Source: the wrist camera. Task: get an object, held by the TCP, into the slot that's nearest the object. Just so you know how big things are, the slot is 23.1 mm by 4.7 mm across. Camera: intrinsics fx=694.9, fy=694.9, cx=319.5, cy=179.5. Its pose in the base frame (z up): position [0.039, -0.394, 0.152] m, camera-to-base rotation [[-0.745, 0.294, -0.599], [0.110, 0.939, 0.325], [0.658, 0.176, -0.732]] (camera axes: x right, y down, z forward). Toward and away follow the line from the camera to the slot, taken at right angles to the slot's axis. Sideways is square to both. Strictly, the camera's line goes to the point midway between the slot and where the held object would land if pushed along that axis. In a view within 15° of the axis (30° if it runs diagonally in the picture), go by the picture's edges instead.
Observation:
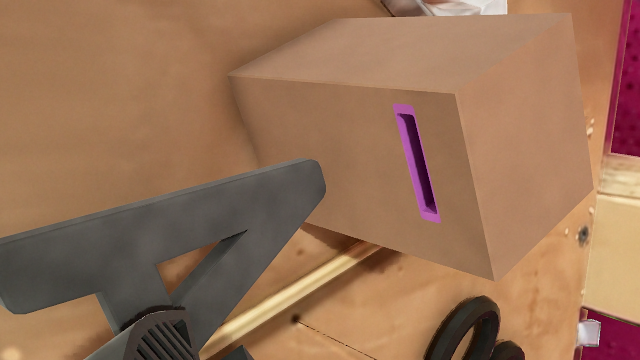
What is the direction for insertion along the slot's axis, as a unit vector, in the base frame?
[-0.98, -0.21, 0.00]
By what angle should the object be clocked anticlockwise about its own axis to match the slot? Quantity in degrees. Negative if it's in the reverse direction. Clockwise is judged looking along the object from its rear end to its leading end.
1
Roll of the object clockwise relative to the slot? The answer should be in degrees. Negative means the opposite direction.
1
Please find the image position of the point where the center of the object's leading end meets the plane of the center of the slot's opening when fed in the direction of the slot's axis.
(390, 124)
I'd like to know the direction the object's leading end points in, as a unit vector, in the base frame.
[-0.98, -0.17, -0.09]
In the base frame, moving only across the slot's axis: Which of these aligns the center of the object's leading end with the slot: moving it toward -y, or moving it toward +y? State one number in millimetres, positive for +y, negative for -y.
8.4
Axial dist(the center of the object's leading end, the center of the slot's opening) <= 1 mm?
No
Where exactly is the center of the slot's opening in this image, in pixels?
(417, 165)
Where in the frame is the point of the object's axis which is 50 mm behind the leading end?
(89, 333)
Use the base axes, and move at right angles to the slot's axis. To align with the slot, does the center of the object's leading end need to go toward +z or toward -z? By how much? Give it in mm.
+z, 4.9 mm
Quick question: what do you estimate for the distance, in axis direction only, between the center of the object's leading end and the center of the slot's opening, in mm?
21.1 mm
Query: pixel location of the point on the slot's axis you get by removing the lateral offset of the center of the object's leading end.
(346, 218)
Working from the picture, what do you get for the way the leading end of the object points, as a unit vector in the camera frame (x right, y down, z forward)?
[0.65, -0.46, 0.60]
